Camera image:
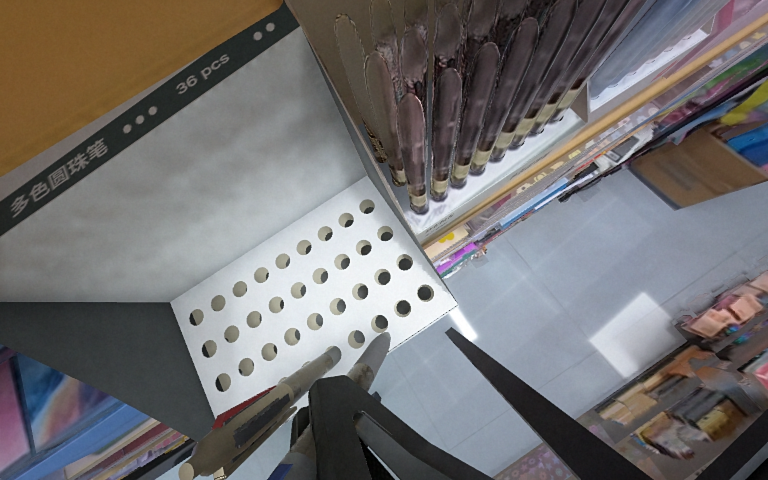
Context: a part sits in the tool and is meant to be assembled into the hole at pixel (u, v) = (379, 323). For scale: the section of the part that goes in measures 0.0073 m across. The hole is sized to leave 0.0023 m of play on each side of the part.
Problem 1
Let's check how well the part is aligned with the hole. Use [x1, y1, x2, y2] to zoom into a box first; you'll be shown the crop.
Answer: [330, 280, 430, 380]
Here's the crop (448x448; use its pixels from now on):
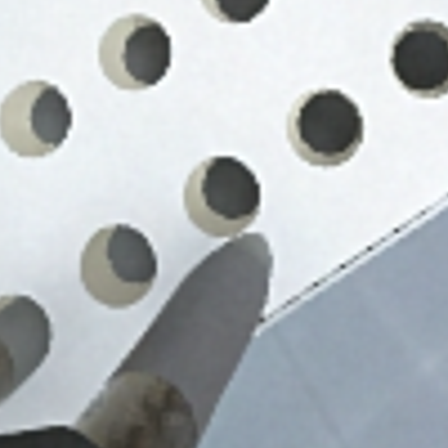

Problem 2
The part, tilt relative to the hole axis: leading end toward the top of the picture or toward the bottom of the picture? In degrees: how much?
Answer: Up, 12.3 deg

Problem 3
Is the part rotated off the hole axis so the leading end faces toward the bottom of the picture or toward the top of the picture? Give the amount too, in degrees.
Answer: Up, 12.3 deg

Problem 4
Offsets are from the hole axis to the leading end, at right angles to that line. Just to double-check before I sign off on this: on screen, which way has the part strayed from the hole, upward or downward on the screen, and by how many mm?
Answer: Downward, 5 mm

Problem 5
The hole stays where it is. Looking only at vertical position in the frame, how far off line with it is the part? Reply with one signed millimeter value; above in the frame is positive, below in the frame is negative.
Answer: -5 mm

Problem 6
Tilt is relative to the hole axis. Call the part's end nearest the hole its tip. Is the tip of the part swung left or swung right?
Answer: It's swung right.

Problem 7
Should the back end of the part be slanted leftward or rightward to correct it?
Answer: It should be slanted rightward.
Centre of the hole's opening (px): (221, 196)
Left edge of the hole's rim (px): (182, 196)
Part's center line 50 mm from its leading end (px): (143, 427)
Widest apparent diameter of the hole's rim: 82 px
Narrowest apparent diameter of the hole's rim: 77 px

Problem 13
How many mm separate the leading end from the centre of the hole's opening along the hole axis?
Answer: Can't tell exactly when looking along the axis: about 3 to 22 mm. A side view would help.
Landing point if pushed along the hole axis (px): (266, 229)
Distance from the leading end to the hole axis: 8 mm
